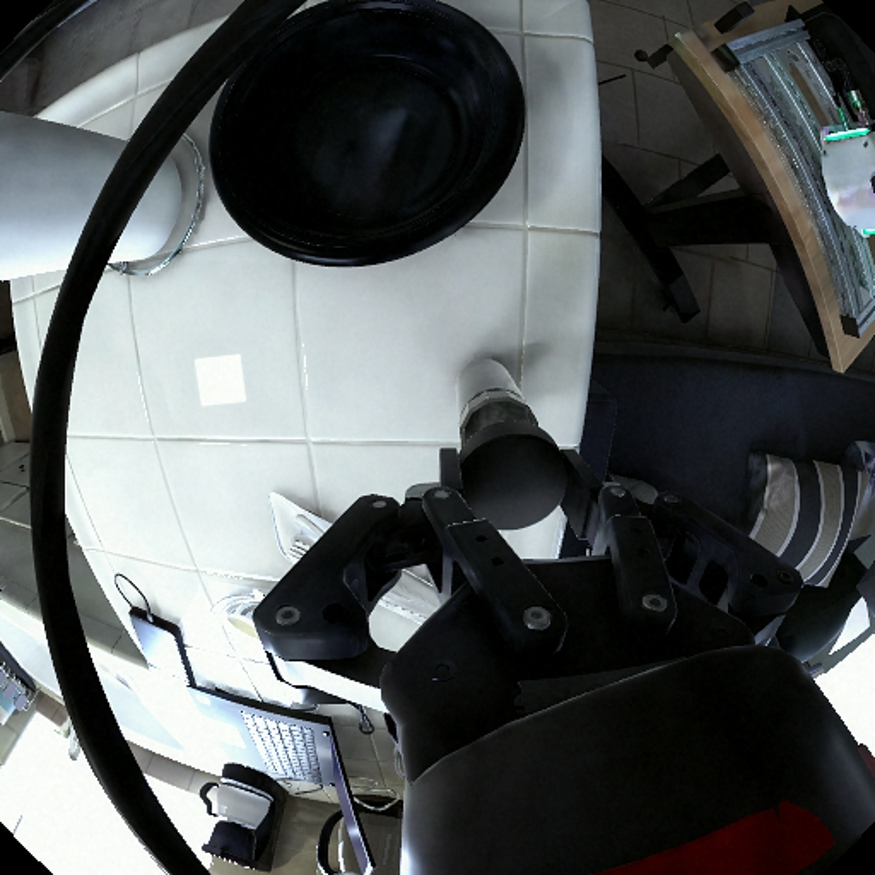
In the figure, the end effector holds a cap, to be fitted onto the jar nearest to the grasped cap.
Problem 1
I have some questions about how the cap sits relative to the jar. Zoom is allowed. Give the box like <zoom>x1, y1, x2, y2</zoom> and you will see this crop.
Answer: <zoom>390, 390, 580, 580</zoom>
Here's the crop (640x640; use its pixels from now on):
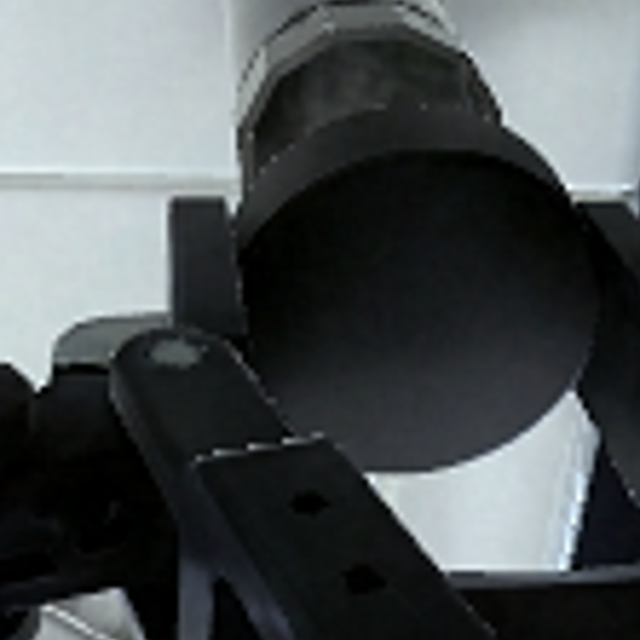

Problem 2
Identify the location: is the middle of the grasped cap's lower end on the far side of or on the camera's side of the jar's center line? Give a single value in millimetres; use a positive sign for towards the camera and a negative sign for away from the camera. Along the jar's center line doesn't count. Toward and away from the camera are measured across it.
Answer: -1.4

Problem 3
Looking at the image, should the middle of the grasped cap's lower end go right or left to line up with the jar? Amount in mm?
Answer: Right, 1.0 mm

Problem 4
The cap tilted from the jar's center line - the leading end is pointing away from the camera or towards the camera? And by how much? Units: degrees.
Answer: Towards, 4 degrees

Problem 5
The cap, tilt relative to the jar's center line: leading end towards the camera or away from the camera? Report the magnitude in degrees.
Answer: Towards, 4 degrees

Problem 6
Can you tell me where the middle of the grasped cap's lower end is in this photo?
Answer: (400, 270)

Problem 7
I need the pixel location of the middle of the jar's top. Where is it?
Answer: (371, 153)

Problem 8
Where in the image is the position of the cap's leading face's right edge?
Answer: (576, 215)

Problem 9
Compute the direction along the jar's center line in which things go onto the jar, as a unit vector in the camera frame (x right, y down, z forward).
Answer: [0.02, -0.39, 0.92]

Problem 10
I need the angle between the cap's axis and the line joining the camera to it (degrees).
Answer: 33 degrees

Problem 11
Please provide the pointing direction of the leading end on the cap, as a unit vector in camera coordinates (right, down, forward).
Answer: [0.00, -0.46, 0.89]

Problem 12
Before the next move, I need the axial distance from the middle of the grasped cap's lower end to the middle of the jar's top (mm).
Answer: 33.1 mm

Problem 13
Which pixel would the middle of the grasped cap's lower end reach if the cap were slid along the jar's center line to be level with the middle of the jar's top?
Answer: (368, 163)

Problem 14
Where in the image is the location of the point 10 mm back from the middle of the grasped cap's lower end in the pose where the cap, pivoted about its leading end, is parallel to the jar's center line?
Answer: (412, 310)
